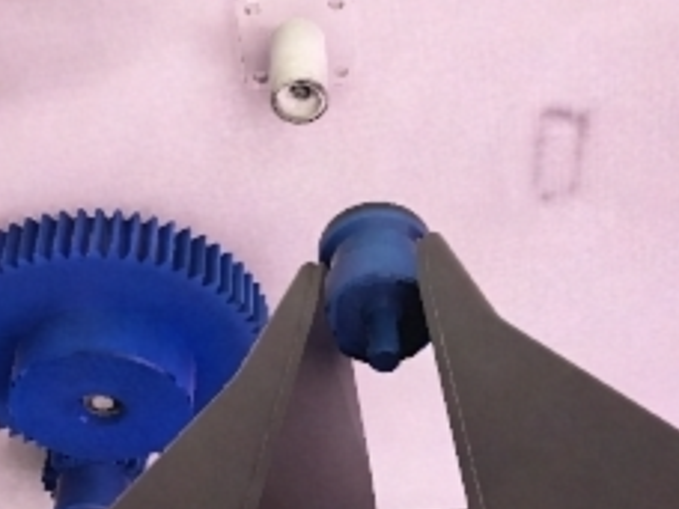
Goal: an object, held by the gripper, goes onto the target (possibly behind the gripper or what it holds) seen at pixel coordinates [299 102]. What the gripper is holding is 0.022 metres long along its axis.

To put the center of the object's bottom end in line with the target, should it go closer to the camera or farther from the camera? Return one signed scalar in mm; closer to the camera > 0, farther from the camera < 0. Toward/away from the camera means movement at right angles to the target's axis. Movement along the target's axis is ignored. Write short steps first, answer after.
Leading end at [375, 248], target at [299, 102]
Gap along the axis ≈ 31.1 mm
Pushed straight on, it lands at [360, 94]
Its miss has a component of 3.8 px closer to the camera
Scale that way ≈ 5.62 px/mm
Offset = 3.8 / 5.62 = 0.7 mm
=> -0.7

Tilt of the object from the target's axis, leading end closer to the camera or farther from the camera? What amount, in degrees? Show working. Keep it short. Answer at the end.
If it were straight, the object would be seen about 45° from end-on
It's seen about 34° from end-on
Its tail end leans 45 - 34 = 11° closer to the camera, so its leading end points farther from the camera
=> 11° farther

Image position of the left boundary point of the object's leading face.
[317, 252]

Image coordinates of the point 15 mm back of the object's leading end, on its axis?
[381, 322]

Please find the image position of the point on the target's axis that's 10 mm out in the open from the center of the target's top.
[301, 147]

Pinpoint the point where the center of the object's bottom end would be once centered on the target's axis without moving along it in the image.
[304, 257]
